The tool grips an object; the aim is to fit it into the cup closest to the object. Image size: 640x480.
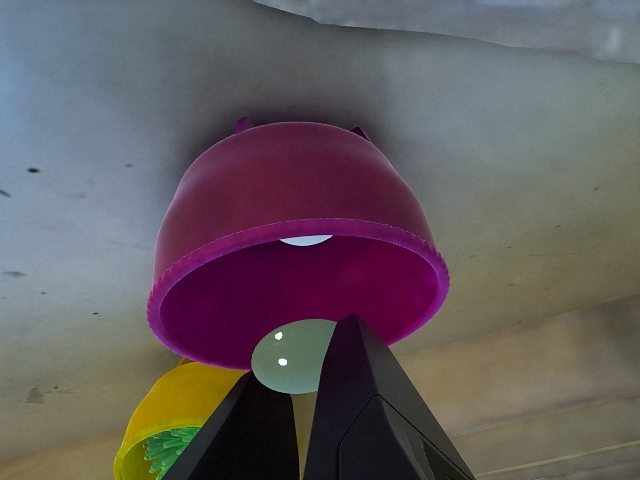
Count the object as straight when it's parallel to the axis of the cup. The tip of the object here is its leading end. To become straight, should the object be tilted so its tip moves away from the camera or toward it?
It should be tilted so its tip moves toward the camera.
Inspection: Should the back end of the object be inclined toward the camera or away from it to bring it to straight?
The back end should be inclined 8° away from the camera.
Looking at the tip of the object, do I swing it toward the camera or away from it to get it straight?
Toward
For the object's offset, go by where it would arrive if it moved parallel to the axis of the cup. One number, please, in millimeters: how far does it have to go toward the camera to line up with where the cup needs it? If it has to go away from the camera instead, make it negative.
-0.7 mm
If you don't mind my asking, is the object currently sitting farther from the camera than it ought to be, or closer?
closer
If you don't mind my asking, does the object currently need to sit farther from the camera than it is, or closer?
farther
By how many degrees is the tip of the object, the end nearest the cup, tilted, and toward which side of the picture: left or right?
4° to the left
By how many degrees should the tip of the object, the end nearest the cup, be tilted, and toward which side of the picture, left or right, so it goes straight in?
4° to the right
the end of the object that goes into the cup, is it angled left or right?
left
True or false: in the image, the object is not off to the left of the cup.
False
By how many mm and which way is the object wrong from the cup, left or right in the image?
0.6 mm left
